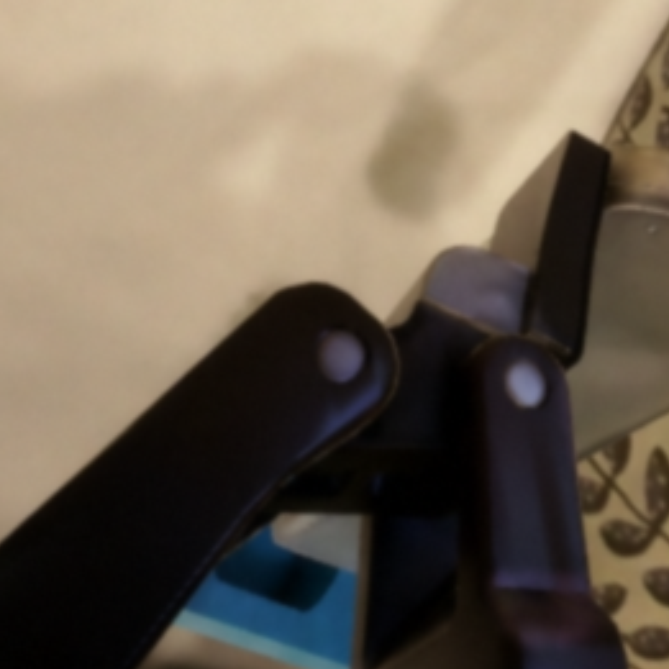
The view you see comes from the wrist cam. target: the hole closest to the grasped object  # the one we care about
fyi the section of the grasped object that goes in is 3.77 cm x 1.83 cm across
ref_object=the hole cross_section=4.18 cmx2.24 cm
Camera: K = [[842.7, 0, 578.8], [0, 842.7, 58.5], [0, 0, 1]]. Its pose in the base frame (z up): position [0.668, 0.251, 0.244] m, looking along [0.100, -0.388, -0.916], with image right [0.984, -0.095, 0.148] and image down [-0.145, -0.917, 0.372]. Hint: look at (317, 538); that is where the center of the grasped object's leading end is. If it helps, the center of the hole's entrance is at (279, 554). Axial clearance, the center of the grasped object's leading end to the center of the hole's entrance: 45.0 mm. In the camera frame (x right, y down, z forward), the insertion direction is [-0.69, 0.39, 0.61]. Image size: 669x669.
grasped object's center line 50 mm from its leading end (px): (401, 477)
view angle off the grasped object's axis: 24 degrees
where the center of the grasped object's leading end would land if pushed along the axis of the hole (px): (239, 544)

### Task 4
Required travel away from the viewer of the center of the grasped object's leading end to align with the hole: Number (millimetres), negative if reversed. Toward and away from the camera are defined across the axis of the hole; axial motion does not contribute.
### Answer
+12.6

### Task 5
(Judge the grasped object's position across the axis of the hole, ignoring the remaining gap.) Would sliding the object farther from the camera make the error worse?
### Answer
No

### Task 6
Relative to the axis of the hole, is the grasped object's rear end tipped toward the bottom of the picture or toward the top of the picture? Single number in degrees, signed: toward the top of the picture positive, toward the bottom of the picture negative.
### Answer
+12

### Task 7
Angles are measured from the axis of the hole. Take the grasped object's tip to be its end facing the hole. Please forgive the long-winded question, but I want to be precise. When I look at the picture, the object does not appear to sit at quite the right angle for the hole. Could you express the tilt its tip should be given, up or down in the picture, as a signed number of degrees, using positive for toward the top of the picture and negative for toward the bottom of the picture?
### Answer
+12°

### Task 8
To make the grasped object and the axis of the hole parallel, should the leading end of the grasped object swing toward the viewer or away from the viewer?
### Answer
toward

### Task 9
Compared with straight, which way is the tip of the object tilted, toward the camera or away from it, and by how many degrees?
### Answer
Away from the camera, 8°

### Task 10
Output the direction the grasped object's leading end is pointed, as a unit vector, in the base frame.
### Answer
[-0.58, -0.72, -0.38]

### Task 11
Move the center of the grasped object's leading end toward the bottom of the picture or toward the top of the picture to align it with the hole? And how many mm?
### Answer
down, 3.2 mm

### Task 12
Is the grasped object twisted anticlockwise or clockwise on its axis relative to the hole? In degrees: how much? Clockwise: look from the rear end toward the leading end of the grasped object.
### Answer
clockwise, 2 degrees

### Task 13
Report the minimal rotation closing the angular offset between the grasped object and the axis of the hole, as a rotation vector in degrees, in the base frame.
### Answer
[10, -2, -11]
